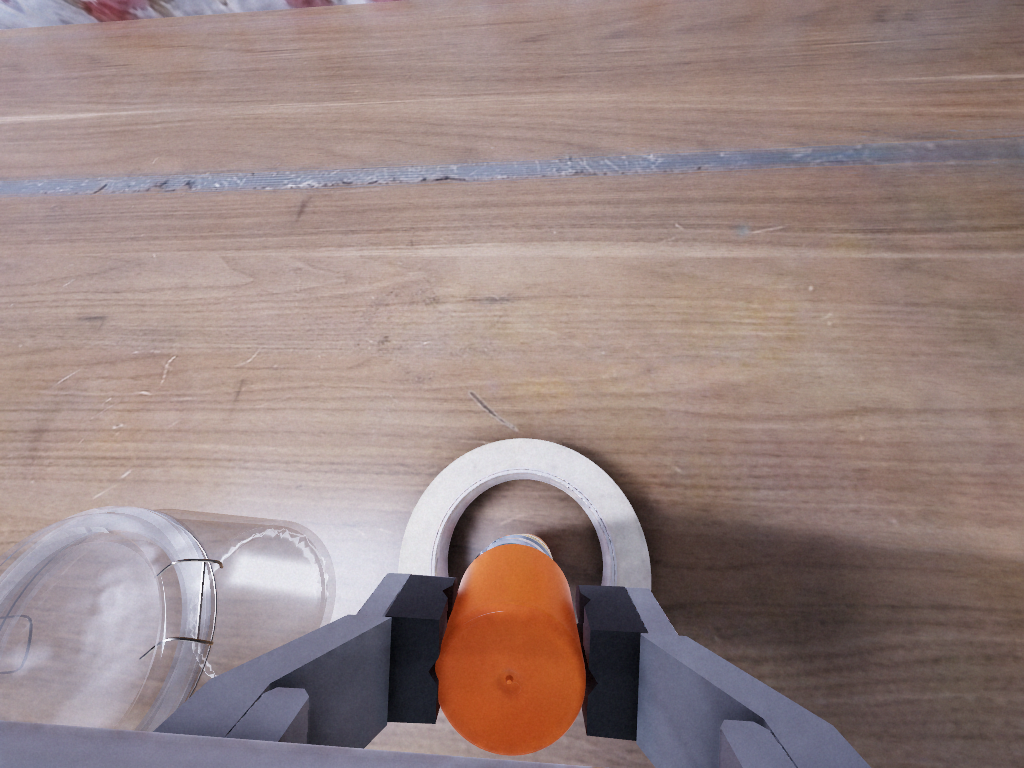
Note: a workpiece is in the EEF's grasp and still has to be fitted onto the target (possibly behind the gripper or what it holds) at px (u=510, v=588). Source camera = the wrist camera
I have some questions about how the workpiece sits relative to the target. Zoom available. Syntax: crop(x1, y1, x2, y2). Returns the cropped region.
crop(390, 518, 640, 768)
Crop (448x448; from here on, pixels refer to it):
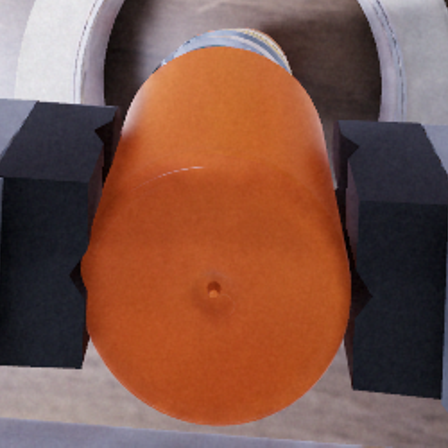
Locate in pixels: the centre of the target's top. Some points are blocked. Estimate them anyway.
[216, 125]
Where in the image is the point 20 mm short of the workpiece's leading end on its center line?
[215, 261]
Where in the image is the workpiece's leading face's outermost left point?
[122, 147]
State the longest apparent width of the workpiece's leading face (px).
204 px
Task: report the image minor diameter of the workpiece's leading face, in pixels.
198 px
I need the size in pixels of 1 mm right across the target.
6.7
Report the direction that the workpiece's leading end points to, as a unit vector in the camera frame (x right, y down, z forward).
[0.04, 0.00, 1.00]
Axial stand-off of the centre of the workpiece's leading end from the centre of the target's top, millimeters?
Can't tell exactly from nearly end-on: probably 6 to 19 mm. A look from the side would help.
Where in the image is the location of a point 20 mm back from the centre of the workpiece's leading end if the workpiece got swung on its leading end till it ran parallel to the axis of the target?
[208, 179]
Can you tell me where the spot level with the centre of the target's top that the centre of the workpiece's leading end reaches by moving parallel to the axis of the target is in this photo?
[228, 132]
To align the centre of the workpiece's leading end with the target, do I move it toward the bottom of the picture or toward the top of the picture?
Up
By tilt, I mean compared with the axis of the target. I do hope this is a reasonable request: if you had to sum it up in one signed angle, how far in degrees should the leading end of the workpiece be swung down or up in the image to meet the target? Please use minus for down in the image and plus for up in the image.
-22°
